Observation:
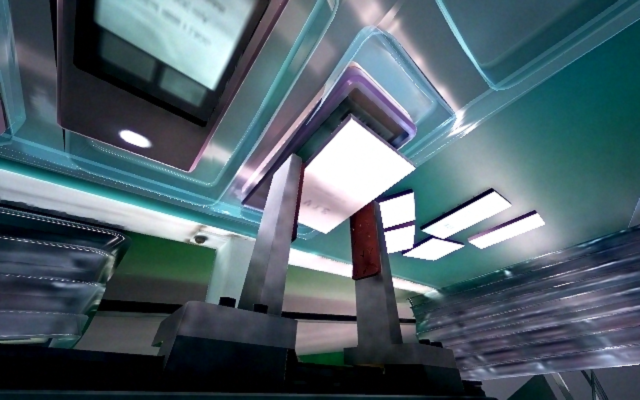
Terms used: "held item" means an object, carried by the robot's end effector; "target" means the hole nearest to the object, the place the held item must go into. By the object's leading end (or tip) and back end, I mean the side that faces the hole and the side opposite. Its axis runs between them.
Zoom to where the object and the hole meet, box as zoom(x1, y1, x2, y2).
zoom(220, 0, 500, 280)
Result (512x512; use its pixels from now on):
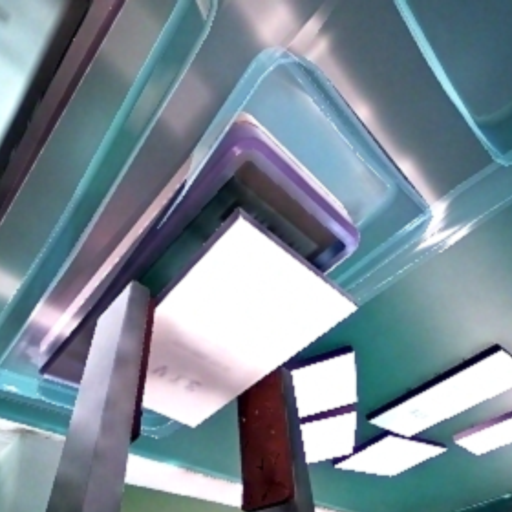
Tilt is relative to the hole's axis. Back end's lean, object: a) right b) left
b
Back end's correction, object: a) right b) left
a
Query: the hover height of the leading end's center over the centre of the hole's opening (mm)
17.1 mm
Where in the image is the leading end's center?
(210, 337)
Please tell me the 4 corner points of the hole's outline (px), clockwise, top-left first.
(248, 156), (349, 246), (193, 369), (92, 328)
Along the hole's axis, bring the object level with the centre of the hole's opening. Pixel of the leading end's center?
(201, 295)
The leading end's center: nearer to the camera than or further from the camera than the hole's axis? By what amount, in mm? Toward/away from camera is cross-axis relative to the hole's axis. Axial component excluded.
Further, 1.0 mm
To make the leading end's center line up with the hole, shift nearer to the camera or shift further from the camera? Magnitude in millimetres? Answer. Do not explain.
Nearer, 1.0 mm
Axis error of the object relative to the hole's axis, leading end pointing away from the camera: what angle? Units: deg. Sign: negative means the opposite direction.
6
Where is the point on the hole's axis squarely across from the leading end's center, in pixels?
(224, 331)
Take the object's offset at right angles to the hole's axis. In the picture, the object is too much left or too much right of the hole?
Too much left
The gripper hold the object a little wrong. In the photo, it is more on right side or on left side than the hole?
Left side
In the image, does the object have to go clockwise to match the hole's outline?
Yes.
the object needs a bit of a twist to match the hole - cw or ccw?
cw
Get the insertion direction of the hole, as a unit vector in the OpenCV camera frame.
[-0.13, -0.79, 0.60]
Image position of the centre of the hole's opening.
(214, 289)
